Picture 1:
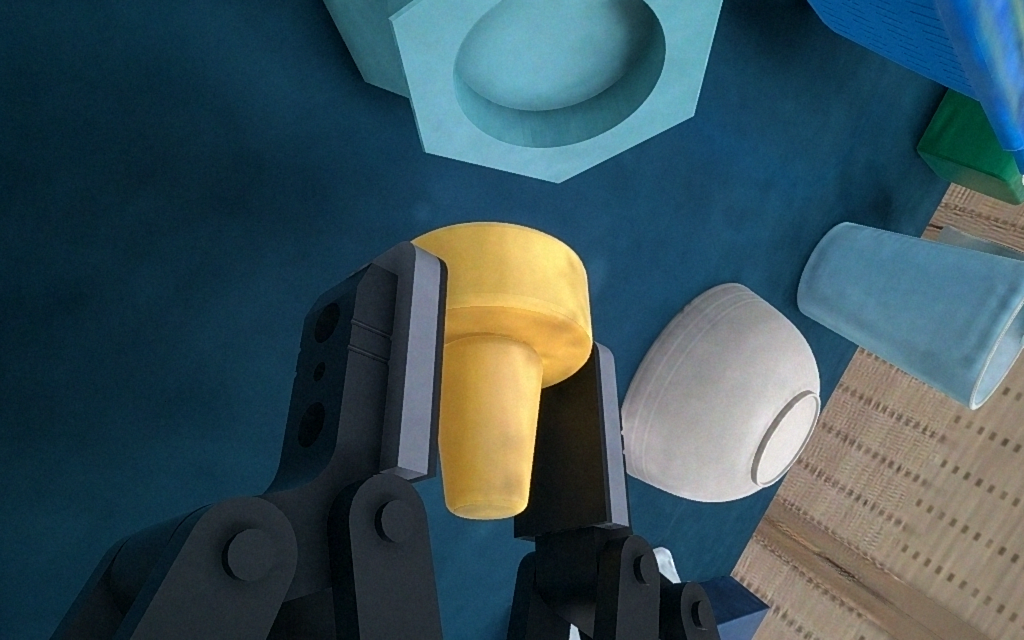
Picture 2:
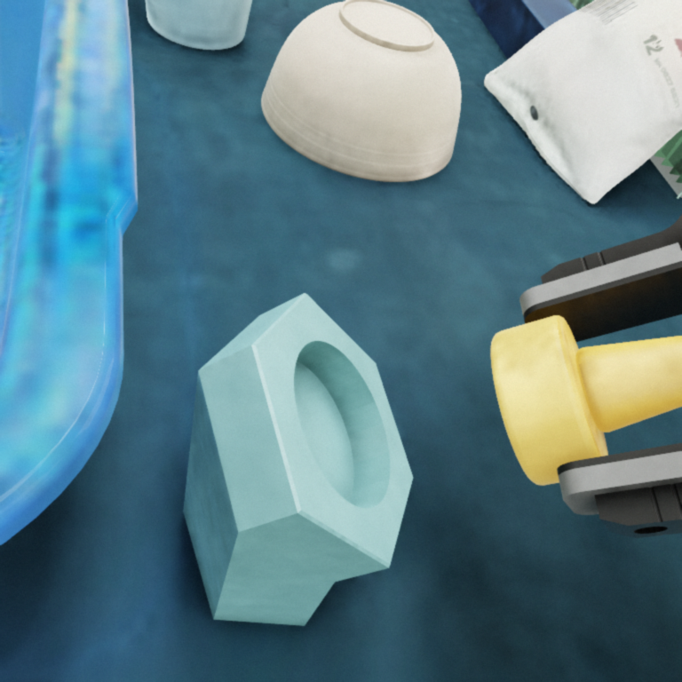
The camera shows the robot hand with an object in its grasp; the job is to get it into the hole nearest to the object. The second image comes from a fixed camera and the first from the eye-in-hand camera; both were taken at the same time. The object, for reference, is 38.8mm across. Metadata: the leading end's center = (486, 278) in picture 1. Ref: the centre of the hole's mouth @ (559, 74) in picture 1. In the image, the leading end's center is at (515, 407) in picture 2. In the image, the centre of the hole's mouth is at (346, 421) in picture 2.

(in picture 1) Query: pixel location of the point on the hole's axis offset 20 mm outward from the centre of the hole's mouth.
(575, 153)
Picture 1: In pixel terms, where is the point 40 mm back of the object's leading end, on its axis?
(486, 481)
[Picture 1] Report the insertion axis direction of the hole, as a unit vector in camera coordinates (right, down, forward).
[-0.12, -0.88, 0.45]
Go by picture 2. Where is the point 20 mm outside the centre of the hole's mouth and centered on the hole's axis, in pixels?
(419, 393)
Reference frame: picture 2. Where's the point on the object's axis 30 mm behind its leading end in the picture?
(644, 377)
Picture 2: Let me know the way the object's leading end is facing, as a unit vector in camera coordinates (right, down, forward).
[-0.87, 0.27, 0.42]
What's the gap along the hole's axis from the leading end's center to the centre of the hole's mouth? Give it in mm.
34.1 mm
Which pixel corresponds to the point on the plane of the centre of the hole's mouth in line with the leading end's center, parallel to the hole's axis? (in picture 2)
(396, 449)
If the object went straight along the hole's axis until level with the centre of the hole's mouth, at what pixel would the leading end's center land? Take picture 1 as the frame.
(470, 144)
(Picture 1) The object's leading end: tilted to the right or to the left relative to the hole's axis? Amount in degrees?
right, 5 deg
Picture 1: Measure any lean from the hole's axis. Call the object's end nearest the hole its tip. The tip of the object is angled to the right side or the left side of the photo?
It is angled to the right side.
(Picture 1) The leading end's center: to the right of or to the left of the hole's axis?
left
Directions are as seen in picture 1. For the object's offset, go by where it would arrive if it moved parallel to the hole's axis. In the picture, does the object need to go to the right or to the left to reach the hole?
It needs to go to the right.
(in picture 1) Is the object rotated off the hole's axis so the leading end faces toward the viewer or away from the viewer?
away
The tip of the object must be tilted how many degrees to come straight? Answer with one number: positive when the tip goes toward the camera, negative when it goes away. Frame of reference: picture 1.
+3°
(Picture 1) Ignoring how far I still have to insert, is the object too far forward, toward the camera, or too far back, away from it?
It's too far back.
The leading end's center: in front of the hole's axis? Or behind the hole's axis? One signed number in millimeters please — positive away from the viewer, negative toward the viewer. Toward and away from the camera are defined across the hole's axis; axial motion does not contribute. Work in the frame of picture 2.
23.1
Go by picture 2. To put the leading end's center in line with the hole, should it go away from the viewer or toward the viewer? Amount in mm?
toward, 23.1 mm
